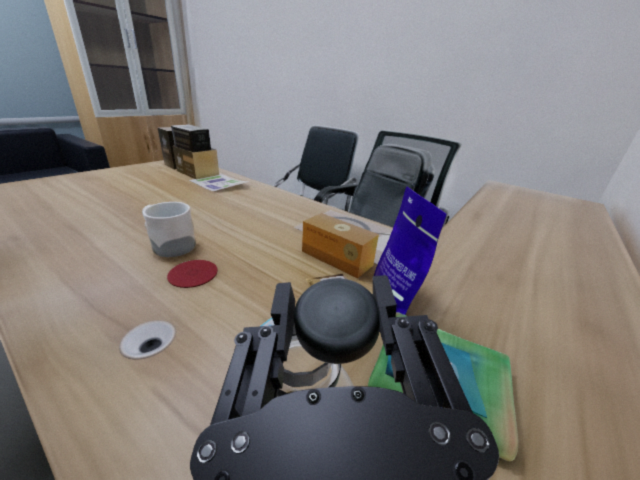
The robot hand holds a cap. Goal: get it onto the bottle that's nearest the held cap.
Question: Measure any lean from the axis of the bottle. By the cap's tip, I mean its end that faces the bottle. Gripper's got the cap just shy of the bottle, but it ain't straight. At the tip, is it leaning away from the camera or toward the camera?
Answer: Away

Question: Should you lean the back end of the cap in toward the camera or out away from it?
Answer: away

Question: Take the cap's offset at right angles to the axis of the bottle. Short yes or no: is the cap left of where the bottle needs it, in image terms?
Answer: No

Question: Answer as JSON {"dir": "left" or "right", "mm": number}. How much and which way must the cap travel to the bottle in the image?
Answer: {"dir": "left", "mm": 17.9}

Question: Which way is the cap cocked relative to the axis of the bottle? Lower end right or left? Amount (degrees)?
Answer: 7° right

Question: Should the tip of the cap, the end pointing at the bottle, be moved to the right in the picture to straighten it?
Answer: No
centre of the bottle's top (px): (300, 345)
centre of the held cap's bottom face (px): (337, 323)
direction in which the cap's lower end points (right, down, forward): [0.07, 0.75, 0.65]
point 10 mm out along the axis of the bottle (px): (300, 331)
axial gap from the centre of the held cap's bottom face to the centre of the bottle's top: 16.8 mm
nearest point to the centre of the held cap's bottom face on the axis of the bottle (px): (301, 321)
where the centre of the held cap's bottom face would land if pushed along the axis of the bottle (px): (334, 347)
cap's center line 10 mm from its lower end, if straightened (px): (339, 308)
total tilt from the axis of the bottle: 14°
